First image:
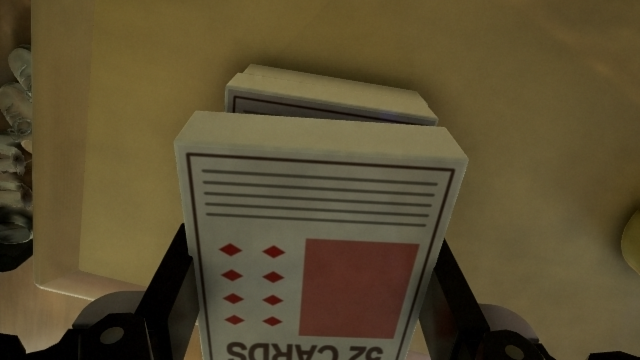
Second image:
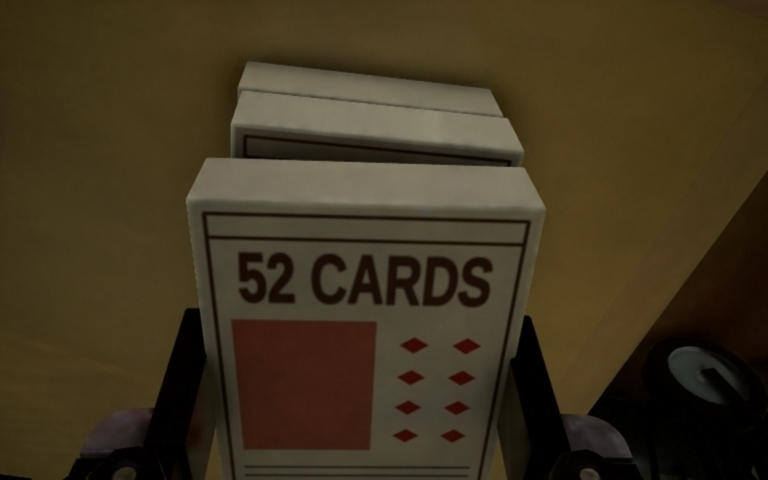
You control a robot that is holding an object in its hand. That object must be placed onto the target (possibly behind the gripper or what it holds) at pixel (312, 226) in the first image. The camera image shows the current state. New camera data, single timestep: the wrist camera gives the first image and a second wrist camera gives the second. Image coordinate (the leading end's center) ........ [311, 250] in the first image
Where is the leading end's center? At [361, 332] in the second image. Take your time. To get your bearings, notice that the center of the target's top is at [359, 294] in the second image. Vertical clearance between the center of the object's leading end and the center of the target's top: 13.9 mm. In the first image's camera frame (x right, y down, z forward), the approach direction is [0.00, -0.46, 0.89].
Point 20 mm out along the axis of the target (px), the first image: [311, 263]
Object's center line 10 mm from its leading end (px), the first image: [311, 272]
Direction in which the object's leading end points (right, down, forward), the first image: [-0.02, -0.52, 0.85]
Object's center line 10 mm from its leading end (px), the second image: [361, 361]
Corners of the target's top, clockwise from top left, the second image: [228, 120], [528, 149], [449, 415], [230, 405]
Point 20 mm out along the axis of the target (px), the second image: [361, 350]
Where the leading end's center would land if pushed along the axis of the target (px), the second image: [359, 295]
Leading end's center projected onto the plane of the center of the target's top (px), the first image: [312, 225]
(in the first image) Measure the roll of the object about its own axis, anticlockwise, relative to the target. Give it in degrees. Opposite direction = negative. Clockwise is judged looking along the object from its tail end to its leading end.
5
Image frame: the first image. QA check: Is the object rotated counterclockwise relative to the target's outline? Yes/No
Yes
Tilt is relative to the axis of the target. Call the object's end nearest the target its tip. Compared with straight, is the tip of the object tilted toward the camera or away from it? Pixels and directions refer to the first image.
The tip is tilted 4° toward the camera.
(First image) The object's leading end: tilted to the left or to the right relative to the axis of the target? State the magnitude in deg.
Left, 1 degree
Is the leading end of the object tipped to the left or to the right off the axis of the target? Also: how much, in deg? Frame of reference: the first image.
Left, 1 degree
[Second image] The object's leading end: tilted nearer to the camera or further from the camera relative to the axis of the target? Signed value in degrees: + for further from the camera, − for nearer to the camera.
4
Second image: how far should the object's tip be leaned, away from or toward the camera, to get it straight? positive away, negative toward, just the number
-4°
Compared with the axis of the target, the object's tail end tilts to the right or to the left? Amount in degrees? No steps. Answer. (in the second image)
Left, 1 degree
